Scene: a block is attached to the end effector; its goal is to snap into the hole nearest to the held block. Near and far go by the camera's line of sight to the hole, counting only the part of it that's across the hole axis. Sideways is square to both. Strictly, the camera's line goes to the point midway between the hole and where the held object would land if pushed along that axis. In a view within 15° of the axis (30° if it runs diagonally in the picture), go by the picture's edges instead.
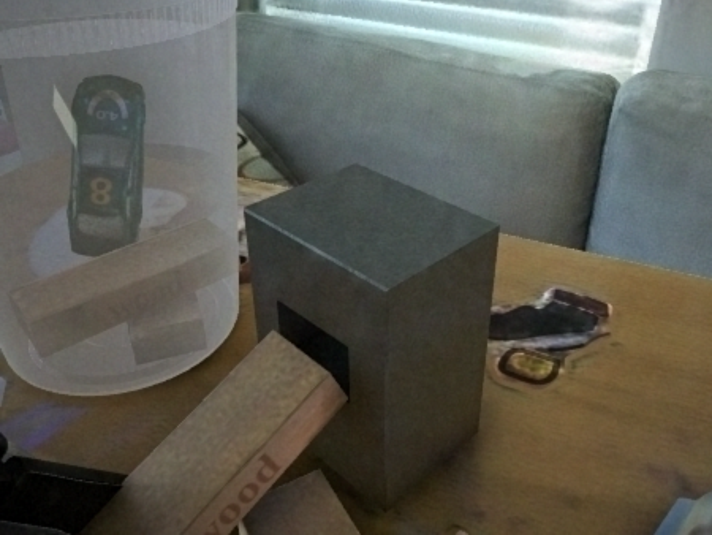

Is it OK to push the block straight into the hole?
Not yet. Swing the block's back end 15.7 degrees up in the image and 20.3 degrees towards the camera, pivoting on its leading end. Move the block 0.27 cm up in the image and 0.43 cm away from the camera. Then guide it straight in.
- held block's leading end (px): [310, 363]
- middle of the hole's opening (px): [312, 350]
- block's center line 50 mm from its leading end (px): [169, 514]
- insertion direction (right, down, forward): [0.68, -0.35, 0.64]
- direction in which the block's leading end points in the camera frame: [0.65, -0.68, 0.35]
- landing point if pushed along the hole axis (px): [323, 355]
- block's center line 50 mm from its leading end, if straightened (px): [139, 469]
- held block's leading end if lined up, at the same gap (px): [299, 358]
